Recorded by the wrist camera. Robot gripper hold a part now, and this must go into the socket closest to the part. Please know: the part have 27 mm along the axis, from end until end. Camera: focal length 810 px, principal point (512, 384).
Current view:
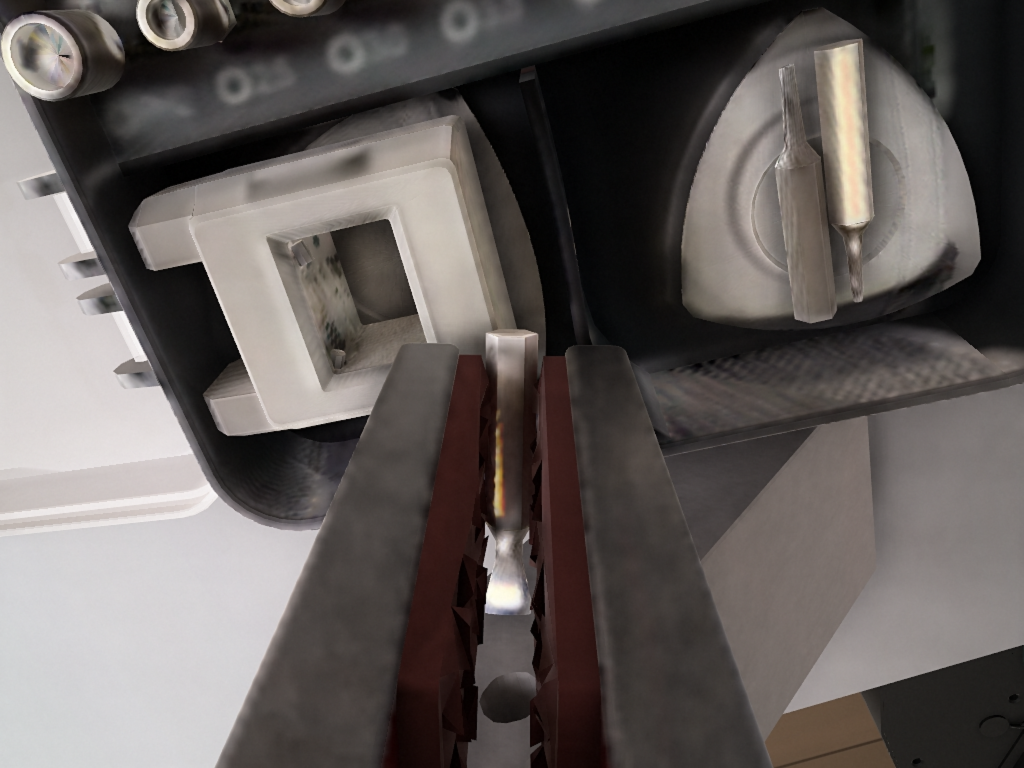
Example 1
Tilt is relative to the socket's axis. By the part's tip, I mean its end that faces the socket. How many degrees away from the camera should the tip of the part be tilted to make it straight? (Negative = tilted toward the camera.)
9°
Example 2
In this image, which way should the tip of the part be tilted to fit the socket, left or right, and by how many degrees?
Right, 17 degrees
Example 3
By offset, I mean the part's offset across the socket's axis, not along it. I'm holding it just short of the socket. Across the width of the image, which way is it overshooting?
To the right.
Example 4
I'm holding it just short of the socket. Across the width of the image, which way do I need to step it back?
To the left.
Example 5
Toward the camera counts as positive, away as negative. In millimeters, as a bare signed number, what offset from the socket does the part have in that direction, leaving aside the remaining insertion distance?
-1.7
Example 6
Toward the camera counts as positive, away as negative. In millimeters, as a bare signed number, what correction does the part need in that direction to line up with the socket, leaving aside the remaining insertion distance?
1.7
